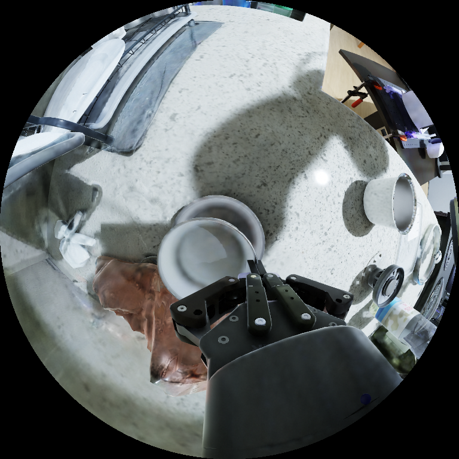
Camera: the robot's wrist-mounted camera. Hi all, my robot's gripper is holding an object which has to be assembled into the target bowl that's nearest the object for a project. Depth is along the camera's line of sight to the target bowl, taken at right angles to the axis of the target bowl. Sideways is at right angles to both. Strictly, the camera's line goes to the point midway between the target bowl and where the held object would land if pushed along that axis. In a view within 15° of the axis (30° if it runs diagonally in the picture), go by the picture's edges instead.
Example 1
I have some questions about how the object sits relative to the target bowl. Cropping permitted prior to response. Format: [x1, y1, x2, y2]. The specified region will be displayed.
[130, 170, 290, 330]
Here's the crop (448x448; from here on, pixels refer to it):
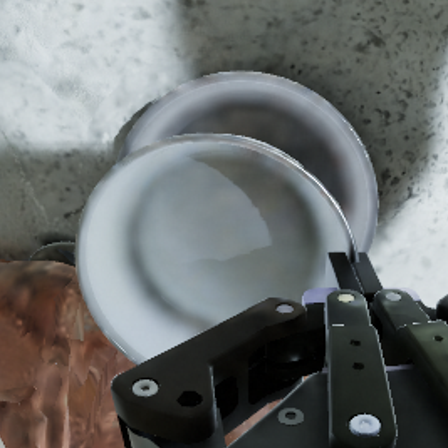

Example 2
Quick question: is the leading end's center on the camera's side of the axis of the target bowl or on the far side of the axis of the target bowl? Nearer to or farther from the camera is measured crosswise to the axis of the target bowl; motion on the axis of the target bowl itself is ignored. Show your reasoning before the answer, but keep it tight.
Leading end at [226, 241], target bowl at [240, 211]
Gap along the axis ≈ 12.9 mm
Pushed straight in, it lands at [229, 232]
Its miss has a component of 23.8 px away from the camera
Scale that way ≈ 1.94 px/mm
Offset = 23.8 / 1.94 = 12.3 mm
Answer: Far side

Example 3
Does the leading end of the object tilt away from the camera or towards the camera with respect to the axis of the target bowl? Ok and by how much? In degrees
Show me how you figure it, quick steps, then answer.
If it were straight, the object would be seen about 21° from end-on
It's seen about 23° from end-on
Its back end leans 23 - 21 = 2° away from the camera, so its leading end points towards the camera
Answer: 2° towards
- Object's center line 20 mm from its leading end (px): [219, 259]
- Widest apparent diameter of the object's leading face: 195 px
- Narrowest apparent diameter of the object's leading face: 178 px
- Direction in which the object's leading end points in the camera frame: [0.03, -0.20, 0.98]
